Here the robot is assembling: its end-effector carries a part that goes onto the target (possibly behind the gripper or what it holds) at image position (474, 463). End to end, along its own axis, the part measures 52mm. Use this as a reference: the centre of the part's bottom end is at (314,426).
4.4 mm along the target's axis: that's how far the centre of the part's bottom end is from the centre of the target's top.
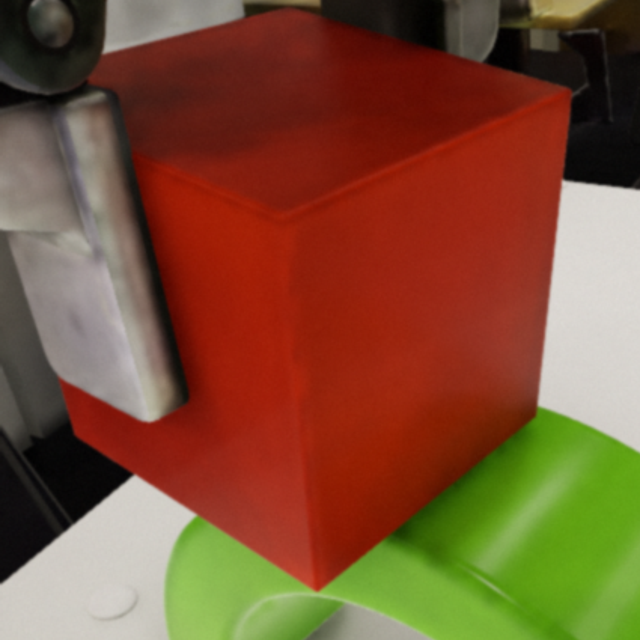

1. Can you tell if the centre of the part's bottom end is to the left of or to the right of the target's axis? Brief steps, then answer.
Bottom at (314,426), target at (474,463)
Gap along the axis ≈ 4.4 mm
Pushed straight on, it lands at (318,449)
Its miss has a component of 153.1 px to the left
Scale that way ≈ 6.42 px/mm
Offset = 153.1 / 6.42 = 23.8 mm
Answer: left
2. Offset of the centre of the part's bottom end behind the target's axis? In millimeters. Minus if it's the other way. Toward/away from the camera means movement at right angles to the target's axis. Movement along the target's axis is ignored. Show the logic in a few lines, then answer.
Bottom at (314,426), target at (474,463)
Gap along the axis ≈ 4.4 mm
Pushed straight on, it lands at (318,449)
Its miss has a component of 30.5 px away from the viewer
Scale that way ≈ 3.67 px/mm
Offset = 30.5 / 3.67 = 8.3 mm
Answer: 8.3
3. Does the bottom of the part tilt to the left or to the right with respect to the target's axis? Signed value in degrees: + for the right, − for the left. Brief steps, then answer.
Bottom at (314,426)
50 mm back along its center line: (290,99)
If it were straight, that would be at (257,91)
The difference has a component of 34.6 px to the right
At about 8.22 px/mm, that's 34.6 / 8.22 = 4.2 mm
Its top leans asin(4.2 / 50) = 5° that way, so its bottom points to the left
Answer: -5
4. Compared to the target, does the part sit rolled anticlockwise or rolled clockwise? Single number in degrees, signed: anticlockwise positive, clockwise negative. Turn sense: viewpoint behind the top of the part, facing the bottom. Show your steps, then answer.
Across its bottom, its midline runs from (185,509) to (418,359)
Matched to the target, that would run from (188,511) to (415,358)
So it's rolled about 1° clockwise
Answer: -1
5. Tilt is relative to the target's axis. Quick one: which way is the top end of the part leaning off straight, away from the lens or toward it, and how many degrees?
Toward the lens, 4°
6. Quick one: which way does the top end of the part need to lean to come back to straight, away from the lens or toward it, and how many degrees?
Away from the lens, 4°
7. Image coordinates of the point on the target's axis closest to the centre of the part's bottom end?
(473,439)
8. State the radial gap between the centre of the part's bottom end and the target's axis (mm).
25.3
